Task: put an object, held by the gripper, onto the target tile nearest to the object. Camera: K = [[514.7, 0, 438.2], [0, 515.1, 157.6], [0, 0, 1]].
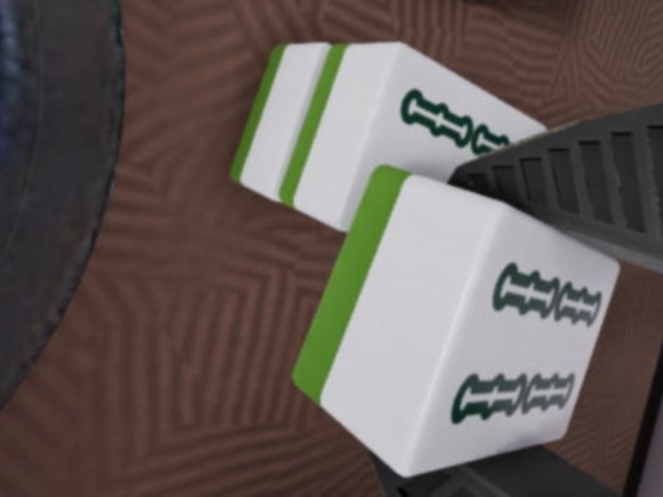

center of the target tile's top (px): (461, 170)
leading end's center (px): (426, 287)
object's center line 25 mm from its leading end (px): (540, 346)
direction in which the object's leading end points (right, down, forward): [-0.73, -0.21, 0.65]
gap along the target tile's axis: 5.3 mm
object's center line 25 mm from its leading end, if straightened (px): (529, 341)
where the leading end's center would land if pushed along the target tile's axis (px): (409, 278)
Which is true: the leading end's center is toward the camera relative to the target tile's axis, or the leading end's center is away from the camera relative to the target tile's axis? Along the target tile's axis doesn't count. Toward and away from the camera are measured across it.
toward
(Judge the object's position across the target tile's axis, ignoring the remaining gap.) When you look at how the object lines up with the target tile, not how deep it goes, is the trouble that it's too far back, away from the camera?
No
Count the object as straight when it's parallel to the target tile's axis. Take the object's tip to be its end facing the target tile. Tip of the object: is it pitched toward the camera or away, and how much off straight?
Toward, 8°
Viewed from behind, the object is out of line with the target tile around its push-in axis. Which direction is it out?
Clockwise
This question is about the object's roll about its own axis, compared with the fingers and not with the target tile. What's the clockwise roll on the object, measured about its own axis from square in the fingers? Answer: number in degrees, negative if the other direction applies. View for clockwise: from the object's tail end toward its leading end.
-1
